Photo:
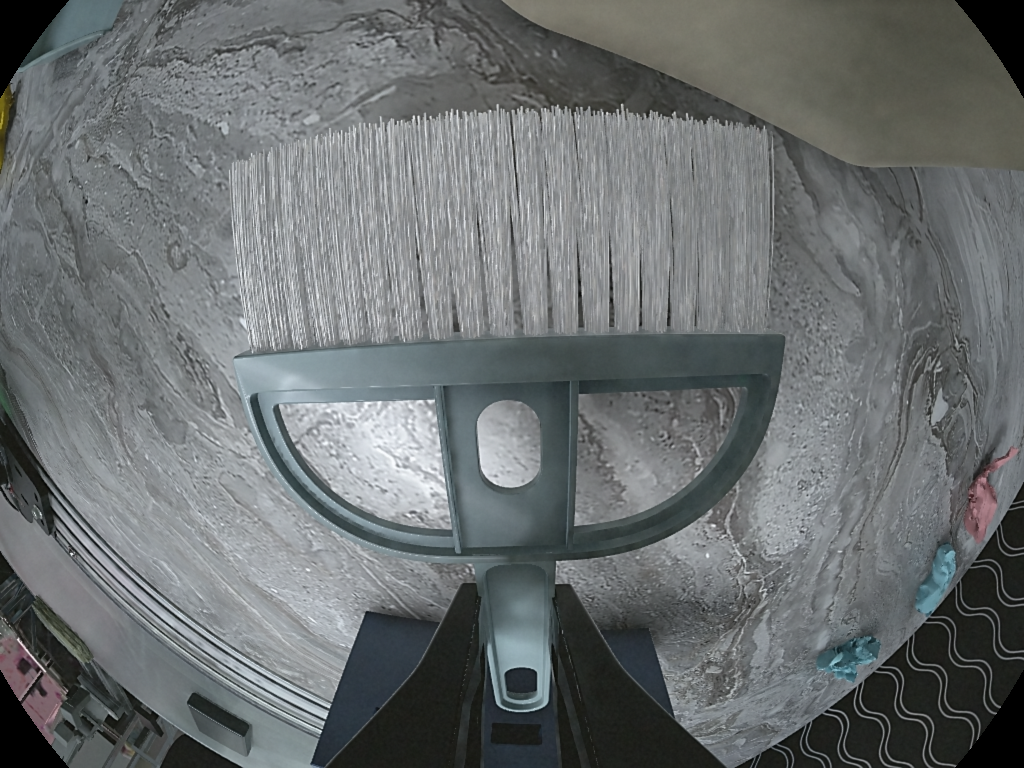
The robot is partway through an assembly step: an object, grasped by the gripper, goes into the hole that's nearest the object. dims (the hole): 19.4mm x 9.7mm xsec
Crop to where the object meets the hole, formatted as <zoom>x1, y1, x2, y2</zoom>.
<zoom>450, 560, 640, 750</zoom>
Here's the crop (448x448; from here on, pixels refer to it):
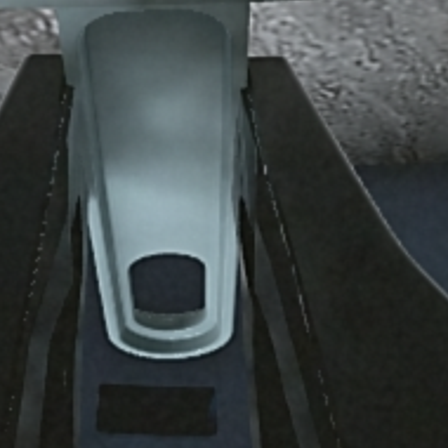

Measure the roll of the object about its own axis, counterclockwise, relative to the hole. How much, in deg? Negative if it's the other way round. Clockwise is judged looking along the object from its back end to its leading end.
+1

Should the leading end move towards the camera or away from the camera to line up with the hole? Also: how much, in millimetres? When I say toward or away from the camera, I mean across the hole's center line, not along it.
1.8 mm towards

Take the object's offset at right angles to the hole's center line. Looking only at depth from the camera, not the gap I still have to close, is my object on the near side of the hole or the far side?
It's on the far side.

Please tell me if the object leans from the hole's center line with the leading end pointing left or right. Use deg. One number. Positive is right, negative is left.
+7

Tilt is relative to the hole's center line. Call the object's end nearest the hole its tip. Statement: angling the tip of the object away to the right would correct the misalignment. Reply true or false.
false

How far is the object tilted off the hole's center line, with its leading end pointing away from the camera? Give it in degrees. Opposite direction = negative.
+3

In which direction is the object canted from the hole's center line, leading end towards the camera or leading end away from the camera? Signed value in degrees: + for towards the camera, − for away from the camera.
-3
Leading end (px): [172, 338]
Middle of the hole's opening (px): [157, 410]
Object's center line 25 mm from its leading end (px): [165, 260]
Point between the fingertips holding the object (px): [159, 109]
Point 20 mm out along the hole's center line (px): [168, 363]
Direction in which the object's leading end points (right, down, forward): [0.05, 0.94, 0.33]
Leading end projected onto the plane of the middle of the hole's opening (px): [157, 401]
